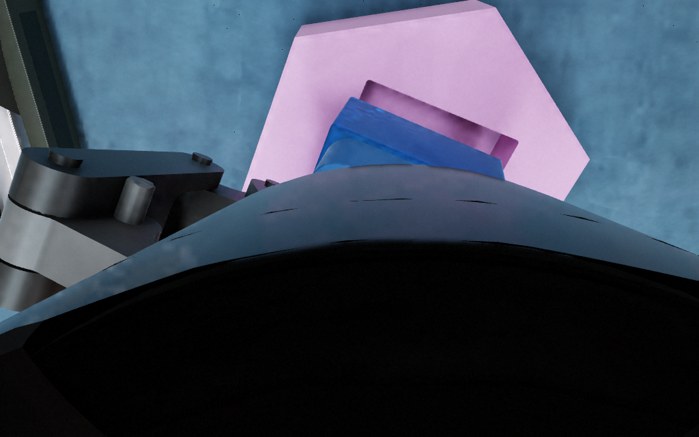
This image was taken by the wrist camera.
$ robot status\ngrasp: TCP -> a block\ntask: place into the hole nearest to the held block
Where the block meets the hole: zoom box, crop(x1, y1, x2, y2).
crop(160, 0, 560, 400)
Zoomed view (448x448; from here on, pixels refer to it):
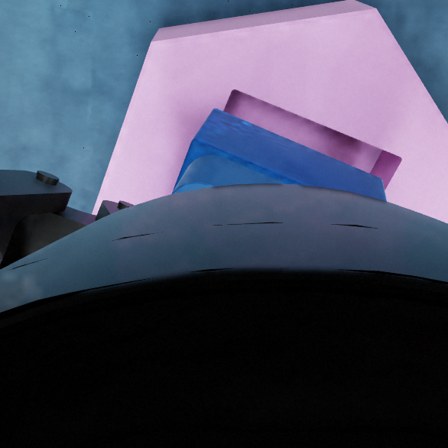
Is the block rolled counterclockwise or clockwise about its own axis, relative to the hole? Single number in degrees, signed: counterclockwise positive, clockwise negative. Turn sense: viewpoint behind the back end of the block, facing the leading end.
1
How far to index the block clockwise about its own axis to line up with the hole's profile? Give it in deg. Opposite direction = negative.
1
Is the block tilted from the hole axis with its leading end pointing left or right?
right
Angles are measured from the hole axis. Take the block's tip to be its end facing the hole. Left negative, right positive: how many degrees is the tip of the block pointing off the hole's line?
10°
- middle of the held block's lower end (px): (262, 219)
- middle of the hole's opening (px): (280, 205)
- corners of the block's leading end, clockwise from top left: (213, 106), (383, 179), (305, 317), (157, 255)
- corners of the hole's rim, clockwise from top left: (232, 88), (403, 158), (320, 304), (165, 249)
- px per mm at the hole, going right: 2.5
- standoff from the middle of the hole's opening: 12.4 mm
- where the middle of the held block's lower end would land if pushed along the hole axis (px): (260, 206)
